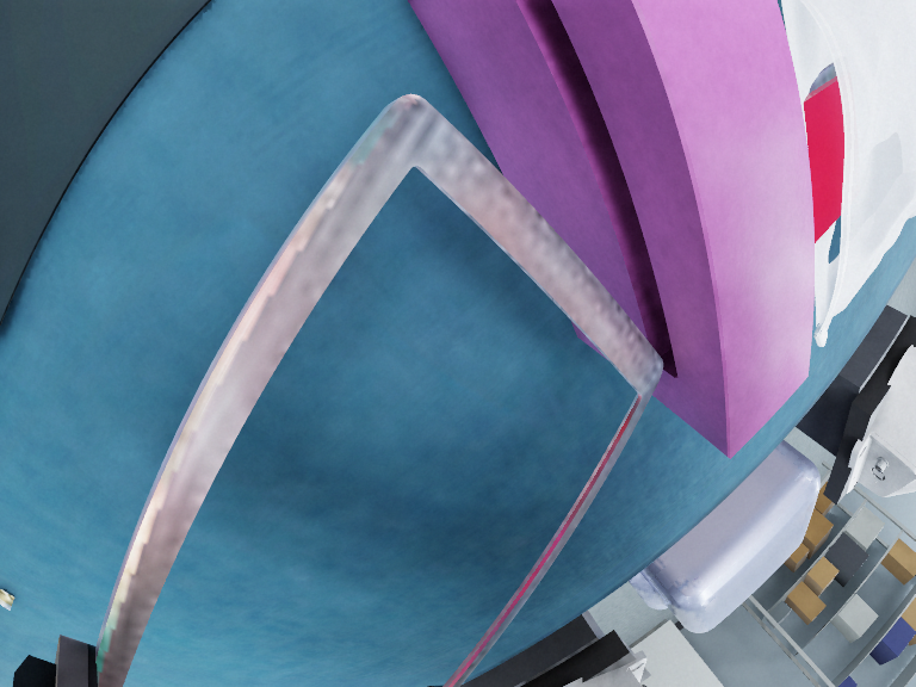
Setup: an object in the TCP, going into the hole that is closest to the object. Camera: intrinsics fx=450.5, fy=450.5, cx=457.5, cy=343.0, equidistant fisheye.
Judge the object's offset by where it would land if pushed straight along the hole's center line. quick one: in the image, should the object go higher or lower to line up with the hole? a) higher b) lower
a

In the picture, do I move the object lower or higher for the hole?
Move it higher in the picture.
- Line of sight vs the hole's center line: 61°
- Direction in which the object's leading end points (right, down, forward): [0.51, -0.86, 0.10]

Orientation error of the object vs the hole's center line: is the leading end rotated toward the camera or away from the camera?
Away

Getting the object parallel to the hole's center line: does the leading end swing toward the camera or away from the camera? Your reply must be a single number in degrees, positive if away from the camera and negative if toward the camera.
-4
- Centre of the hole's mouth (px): (622,215)

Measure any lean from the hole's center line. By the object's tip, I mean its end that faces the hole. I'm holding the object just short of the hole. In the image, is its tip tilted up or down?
Up

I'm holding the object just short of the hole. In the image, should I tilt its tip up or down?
Down
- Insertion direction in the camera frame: [0.82, -0.57, 0.05]
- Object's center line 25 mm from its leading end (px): (505,386)
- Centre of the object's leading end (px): (575,260)
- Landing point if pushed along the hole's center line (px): (629,222)

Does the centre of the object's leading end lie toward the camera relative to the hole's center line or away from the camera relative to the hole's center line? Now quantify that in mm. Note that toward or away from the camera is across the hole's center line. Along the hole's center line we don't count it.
0 mm
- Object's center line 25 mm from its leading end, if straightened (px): (458,343)
